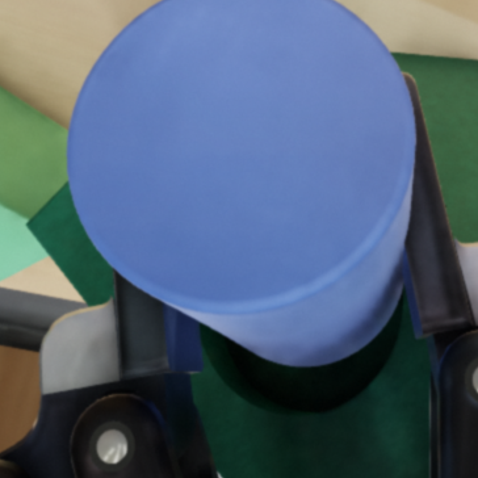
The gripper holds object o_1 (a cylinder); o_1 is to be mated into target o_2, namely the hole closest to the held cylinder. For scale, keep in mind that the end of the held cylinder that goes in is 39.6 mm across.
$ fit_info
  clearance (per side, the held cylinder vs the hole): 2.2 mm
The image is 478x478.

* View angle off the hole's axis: 17°
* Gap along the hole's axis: 8 mm
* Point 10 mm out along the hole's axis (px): (281, 293)
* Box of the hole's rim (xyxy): [197, 190, 403, 415]
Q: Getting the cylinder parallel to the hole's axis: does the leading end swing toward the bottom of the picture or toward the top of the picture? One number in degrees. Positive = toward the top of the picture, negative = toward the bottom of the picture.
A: 8
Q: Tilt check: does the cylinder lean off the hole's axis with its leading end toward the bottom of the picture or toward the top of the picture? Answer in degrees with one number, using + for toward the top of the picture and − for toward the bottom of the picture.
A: -8
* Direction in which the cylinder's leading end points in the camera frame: [0.07, 0.40, 0.91]
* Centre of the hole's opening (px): (296, 298)
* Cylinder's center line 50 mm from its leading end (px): (272, 185)
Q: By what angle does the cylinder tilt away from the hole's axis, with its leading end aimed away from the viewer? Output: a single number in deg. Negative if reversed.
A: 8
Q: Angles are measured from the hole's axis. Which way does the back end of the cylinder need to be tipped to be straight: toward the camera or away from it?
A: The back end needs to be tipped away from the camera.
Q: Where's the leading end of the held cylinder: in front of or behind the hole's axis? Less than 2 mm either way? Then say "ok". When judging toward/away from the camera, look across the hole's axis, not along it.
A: ok
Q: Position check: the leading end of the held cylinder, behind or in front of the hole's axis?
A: In front
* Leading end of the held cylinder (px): (305, 260)
